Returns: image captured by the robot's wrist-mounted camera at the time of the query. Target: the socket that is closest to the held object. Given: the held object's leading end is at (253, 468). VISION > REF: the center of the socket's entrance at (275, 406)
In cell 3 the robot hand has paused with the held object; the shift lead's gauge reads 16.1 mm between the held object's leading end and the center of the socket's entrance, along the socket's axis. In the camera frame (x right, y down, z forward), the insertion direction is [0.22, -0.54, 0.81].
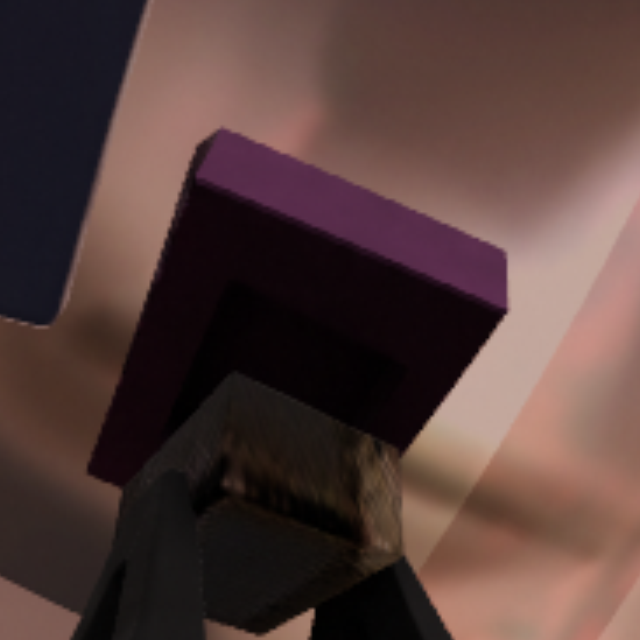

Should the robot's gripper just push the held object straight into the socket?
No. Swing the held object's back end 8° left and 8° closer to the camera, pivoting on its leading end. Twist it 11° counterclockwise, as seen from its back end. Move the held object 0.7 mm right. Then slide it straight in.

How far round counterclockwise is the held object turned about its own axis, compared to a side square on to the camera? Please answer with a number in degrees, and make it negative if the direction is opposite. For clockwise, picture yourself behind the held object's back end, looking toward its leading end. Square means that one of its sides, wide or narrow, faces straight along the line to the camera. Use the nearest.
-26

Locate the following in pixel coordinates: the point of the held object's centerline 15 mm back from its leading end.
(244, 547)

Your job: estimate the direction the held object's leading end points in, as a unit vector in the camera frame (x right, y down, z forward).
[0.10, -0.68, 0.73]

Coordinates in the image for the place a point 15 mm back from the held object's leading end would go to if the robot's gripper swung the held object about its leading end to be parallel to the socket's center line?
(233, 538)

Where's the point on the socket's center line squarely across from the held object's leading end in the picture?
(256, 471)
